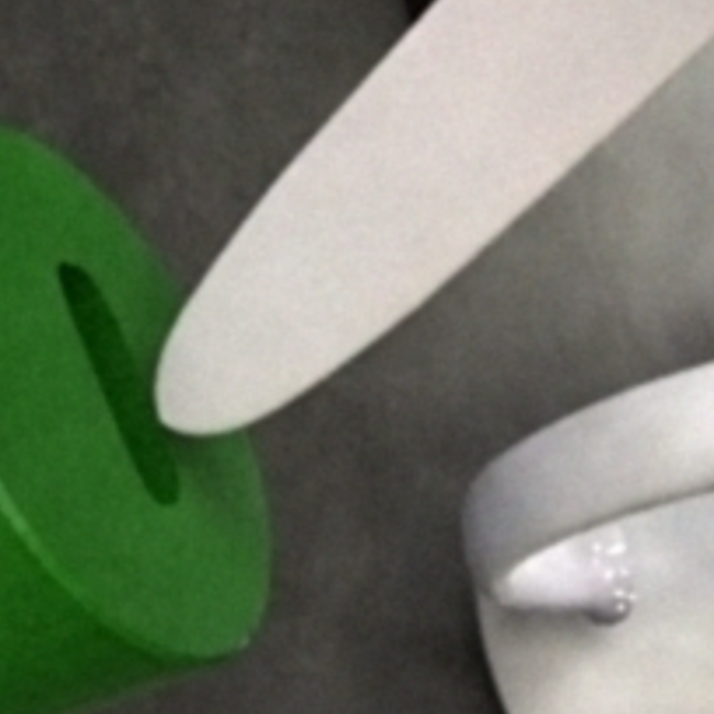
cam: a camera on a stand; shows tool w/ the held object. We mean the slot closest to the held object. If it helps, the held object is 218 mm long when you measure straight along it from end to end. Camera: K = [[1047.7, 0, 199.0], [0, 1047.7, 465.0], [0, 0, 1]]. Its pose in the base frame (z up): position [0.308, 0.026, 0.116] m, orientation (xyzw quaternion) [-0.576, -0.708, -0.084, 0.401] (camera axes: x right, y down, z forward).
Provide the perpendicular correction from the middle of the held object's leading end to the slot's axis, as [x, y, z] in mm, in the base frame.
[-1.8, -4.1, 0.8]
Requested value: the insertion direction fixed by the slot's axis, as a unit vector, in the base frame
[0.18, -0.27, -0.95]
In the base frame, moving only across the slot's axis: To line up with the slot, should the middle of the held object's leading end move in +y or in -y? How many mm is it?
-y, 4 mm
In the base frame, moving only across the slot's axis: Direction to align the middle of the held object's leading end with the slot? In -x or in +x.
-x
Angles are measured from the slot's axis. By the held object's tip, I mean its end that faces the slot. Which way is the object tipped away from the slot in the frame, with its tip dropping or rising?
dropping
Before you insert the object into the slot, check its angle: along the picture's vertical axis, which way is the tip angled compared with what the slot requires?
Down
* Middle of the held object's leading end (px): [167, 420]
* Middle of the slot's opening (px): [123, 382]
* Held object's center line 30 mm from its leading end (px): [458, 126]
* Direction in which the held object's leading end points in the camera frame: [-0.66, 0.64, 0.39]
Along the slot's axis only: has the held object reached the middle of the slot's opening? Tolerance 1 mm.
Yes
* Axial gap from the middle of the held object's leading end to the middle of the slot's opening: 1 mm
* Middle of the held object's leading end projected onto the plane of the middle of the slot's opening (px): [157, 425]
